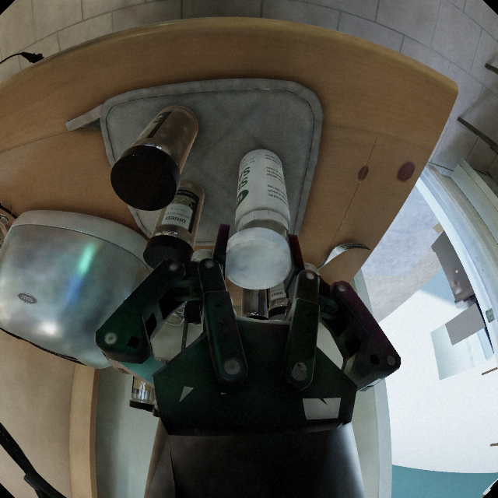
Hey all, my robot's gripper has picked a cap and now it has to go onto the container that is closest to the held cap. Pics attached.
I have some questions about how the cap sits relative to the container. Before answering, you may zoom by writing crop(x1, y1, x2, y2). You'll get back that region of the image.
crop(190, 170, 320, 300)
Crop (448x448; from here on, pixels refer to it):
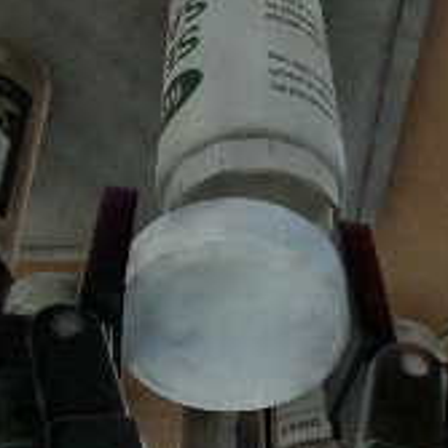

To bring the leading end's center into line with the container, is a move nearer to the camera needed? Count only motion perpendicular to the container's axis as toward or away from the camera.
no

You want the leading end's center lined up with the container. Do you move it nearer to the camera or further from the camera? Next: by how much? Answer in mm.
further, 4.5 mm

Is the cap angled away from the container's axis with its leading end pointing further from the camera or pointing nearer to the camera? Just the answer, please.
further

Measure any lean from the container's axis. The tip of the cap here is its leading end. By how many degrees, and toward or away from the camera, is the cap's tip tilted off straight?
13.2 degrees, away from the camera.

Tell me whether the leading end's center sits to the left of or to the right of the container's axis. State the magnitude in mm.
left, 4.4 mm

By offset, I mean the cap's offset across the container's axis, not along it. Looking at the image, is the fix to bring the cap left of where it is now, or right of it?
The fix is to bring it right.

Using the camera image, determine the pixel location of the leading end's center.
x=231, y=290

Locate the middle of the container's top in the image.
x=252, y=229

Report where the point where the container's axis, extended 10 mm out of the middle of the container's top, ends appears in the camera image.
x=254, y=268

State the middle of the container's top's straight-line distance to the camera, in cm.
16.4 cm

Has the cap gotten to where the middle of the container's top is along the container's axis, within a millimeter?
no

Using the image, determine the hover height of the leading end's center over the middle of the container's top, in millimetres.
18.3 mm

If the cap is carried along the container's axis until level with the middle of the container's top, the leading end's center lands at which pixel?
x=230, y=215

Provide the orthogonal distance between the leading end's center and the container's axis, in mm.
6.3 mm
